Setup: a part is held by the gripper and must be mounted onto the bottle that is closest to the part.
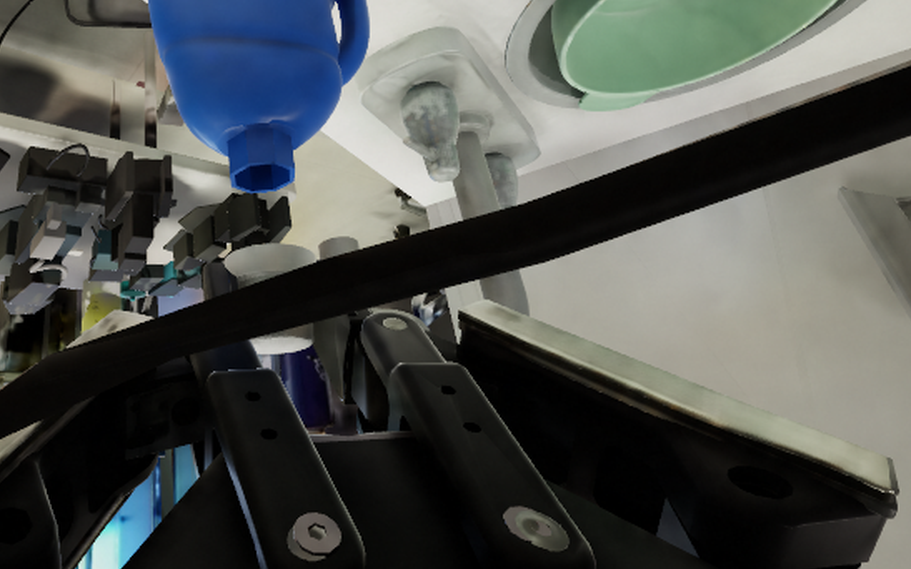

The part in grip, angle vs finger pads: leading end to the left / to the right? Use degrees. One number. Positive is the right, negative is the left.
+1
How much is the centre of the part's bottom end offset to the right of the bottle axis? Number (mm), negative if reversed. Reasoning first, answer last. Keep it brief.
Leading end at (269, 259), bottle at (262, 178)
Gap along the axis ≈ 24.7 mm
Pushed straight on, it lands at (261, 179)
Its miss has a component of 1.5 px to the left
Scale that way ≈ 3.45 px/mm
Offset = 1.5 / 3.45 = 0.4 mm
Final answer: -0.4
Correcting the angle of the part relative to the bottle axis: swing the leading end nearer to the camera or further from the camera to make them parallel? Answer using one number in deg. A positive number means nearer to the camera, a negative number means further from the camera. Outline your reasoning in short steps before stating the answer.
Leading end at (269, 259)
20 mm back along its center line: (276, 332)
If it were straight, that would be at (277, 332)
The difference has a component of 0.1 px further from the camera
At about 0.95 px/mm, that's 0.1 / 0.95 = 0.1 mm
Its tail end leans asin(0.1 / 20) = 0° that way
Final answer: 0
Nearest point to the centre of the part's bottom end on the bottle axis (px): (271, 257)
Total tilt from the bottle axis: 1 degree
